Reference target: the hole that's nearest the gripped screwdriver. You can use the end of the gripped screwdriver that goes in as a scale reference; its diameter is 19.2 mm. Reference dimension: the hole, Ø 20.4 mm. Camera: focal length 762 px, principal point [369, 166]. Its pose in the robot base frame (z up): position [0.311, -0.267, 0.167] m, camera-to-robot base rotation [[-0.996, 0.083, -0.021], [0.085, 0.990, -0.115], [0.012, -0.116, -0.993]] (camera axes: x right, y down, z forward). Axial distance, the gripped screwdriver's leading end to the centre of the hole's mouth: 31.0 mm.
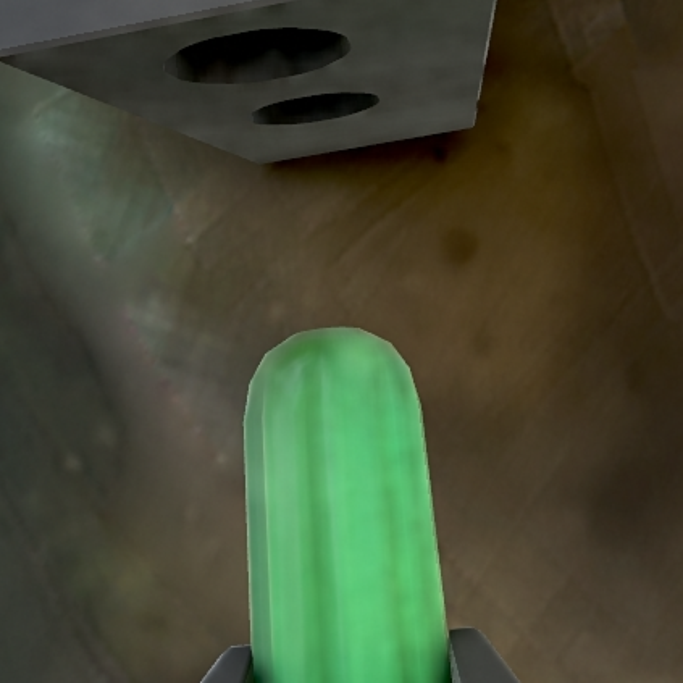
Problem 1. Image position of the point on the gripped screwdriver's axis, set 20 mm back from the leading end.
[341, 522]
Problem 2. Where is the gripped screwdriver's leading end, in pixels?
[326, 330]
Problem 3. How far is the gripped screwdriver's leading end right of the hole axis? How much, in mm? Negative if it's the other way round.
3
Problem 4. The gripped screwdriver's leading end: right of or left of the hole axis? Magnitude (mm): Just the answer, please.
3 mm right
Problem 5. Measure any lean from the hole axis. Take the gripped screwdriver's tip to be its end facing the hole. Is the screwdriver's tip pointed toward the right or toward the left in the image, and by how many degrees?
Toward the right, 4°
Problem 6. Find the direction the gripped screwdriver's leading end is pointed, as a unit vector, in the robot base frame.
[0.01, -0.97, -0.26]
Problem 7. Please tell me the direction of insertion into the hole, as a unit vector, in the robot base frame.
[0.07, -1.00, 0.00]
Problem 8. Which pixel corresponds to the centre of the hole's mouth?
[259, 58]
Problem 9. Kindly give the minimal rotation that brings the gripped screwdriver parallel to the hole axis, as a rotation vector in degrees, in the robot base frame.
[-15, -1, 3]
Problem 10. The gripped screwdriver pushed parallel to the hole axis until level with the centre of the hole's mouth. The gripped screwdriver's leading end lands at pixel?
[288, 68]
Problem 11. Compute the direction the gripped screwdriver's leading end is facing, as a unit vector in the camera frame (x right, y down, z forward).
[-0.10, -0.93, 0.37]
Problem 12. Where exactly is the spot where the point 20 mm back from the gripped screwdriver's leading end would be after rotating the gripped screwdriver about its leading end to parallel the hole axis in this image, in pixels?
[353, 511]
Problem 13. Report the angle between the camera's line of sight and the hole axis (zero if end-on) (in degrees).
74
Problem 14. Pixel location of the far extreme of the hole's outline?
[264, 81]
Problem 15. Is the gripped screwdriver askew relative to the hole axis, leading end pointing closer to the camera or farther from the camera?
farther
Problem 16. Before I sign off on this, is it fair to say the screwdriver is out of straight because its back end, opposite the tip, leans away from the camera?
No
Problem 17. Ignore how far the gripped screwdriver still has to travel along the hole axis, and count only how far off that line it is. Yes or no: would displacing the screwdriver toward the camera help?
Yes
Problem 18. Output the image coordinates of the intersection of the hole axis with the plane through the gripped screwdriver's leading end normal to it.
[300, 340]
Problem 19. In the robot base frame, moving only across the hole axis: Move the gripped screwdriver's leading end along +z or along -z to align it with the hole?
+z
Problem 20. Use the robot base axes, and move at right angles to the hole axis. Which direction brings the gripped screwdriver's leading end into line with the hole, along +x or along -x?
+x
